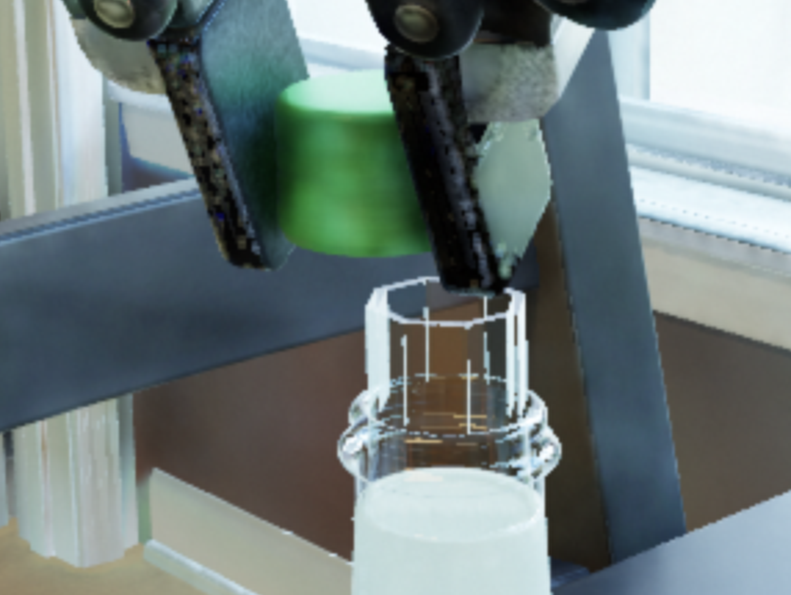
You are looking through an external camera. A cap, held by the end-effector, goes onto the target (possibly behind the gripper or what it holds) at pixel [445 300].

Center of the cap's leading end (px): (380, 228)
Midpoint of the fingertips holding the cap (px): (387, 233)
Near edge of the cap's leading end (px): (379, 258)
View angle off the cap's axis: 74°
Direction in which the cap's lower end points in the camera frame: [0.06, 0.97, 0.23]
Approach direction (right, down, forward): [0.05, 0.97, 0.23]
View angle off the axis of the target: 72°
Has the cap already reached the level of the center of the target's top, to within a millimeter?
No
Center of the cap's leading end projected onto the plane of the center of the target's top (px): (382, 305)
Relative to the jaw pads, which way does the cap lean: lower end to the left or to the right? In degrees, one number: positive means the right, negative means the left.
0
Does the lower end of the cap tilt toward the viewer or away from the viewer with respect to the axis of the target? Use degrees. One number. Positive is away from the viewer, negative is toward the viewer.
0
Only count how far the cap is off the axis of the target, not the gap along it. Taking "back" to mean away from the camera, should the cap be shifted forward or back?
back
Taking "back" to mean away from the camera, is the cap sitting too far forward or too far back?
too far forward
